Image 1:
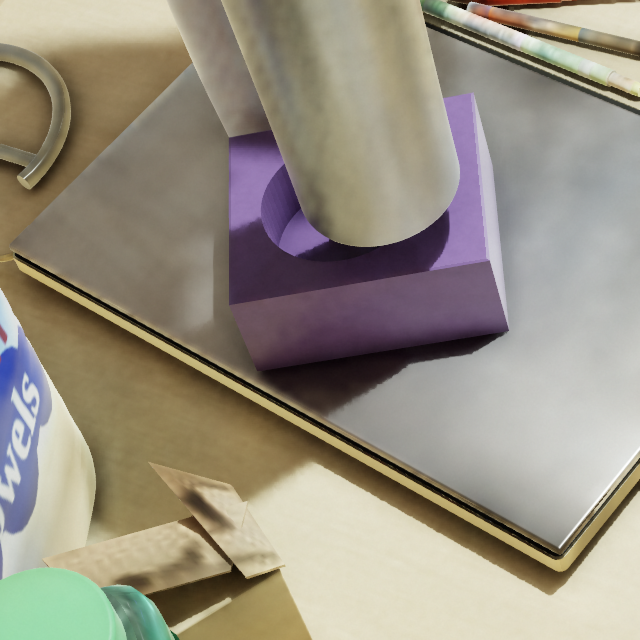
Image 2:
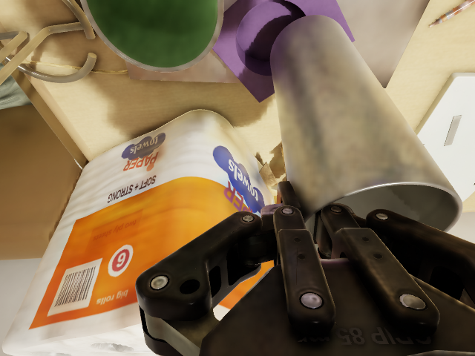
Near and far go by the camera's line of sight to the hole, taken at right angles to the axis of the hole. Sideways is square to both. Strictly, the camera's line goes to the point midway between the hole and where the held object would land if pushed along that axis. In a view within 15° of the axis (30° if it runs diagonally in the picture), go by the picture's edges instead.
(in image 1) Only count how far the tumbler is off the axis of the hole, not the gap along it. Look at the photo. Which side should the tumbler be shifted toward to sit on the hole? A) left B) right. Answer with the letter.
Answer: A

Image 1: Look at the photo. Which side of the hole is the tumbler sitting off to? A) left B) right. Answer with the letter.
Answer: B

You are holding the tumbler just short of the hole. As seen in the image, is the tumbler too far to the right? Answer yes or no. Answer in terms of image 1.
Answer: Yes

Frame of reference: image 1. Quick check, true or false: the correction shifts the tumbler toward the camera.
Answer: False
